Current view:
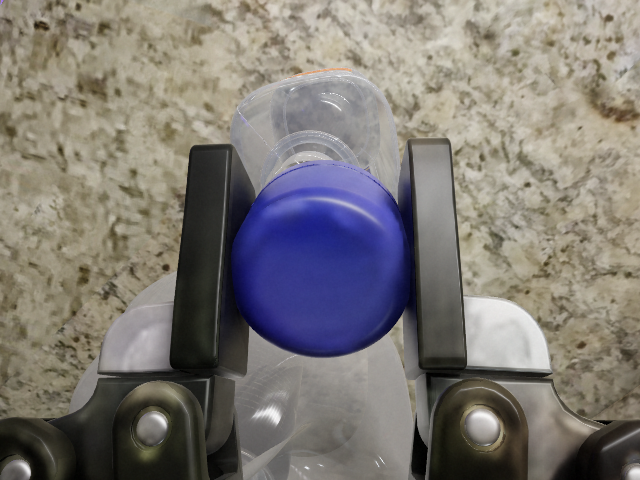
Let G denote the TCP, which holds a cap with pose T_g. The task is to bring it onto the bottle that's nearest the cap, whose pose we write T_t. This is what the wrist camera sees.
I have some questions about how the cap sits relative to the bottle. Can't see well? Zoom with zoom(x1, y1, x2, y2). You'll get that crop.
zoom(220, 80, 480, 340)
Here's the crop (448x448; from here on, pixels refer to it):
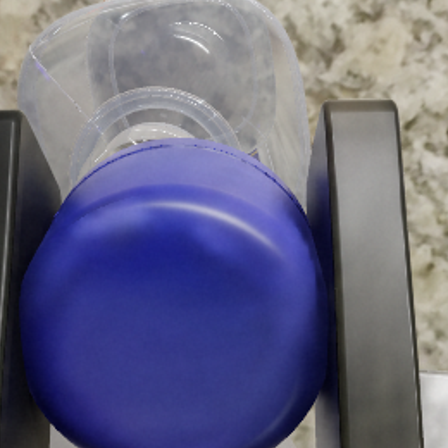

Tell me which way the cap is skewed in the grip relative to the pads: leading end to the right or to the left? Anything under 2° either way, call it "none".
none

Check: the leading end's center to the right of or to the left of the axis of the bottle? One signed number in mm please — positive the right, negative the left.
+6.9

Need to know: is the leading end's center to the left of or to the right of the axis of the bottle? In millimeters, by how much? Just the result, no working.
6.9 mm right

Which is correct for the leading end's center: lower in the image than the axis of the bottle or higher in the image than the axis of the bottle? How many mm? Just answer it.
4.3 mm higher

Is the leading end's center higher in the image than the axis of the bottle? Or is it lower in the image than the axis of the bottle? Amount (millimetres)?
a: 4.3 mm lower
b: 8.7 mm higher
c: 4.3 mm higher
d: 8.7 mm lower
c

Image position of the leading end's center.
(181, 270)

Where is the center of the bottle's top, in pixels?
(149, 203)

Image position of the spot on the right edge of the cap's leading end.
(317, 272)

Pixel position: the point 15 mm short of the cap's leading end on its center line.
(174, 322)

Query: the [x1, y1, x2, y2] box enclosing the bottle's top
[74, 128, 224, 274]

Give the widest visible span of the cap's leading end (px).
270

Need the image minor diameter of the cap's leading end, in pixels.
252

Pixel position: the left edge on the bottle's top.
(72, 203)

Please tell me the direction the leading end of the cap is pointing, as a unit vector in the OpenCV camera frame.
[0.06, -0.35, 0.93]

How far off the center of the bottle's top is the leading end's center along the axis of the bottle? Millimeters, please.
45.0 mm

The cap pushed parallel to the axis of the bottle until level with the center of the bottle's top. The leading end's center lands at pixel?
(190, 178)
